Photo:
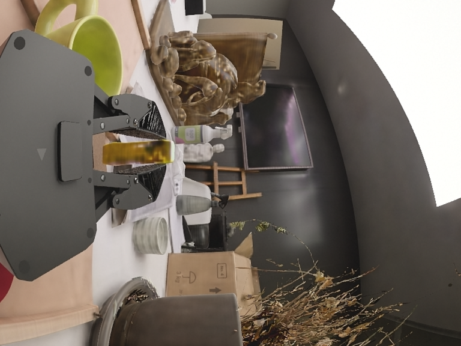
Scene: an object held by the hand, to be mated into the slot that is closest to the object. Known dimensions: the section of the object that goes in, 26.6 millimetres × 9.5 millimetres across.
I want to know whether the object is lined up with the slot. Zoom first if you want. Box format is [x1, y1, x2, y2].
[70, 100, 180, 210]
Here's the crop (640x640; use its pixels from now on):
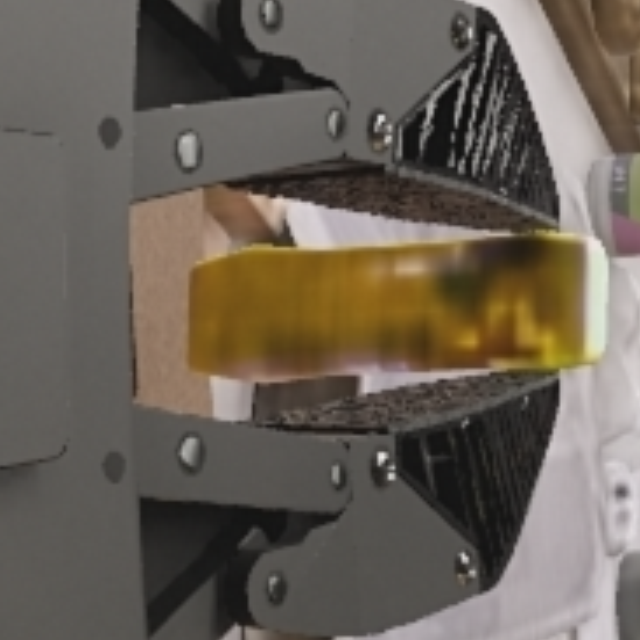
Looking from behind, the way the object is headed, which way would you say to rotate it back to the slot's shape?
Counterclockwise.
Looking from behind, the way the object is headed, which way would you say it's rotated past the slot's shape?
Clockwise.
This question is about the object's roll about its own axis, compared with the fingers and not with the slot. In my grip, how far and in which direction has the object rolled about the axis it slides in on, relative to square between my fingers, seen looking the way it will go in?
5.1° clockwise
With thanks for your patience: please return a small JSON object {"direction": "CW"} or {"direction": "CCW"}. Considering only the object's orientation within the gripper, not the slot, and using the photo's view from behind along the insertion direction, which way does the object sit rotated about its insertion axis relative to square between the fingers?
{"direction": "CW"}
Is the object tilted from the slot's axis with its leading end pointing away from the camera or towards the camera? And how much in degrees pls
10.9 degrees away
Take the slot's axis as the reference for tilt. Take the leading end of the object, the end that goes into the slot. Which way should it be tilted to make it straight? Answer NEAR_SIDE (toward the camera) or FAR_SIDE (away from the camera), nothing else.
NEAR_SIDE
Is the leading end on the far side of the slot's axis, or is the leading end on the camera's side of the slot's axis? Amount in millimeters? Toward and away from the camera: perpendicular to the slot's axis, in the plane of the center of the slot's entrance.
1.6 mm to the far side
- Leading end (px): x=198, y=318
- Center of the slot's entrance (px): x=115, y=329
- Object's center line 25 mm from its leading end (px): x=287, y=312
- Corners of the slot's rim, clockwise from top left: x=92, y=253, x=131, y=254, x=139, y=400, x=101, y=407
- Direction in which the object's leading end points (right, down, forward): [-0.99, 0.00, 0.14]
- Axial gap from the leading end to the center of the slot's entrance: 21.3 mm
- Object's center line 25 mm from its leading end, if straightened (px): x=300, y=310
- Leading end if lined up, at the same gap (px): x=194, y=322
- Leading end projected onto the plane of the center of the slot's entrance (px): x=119, y=325
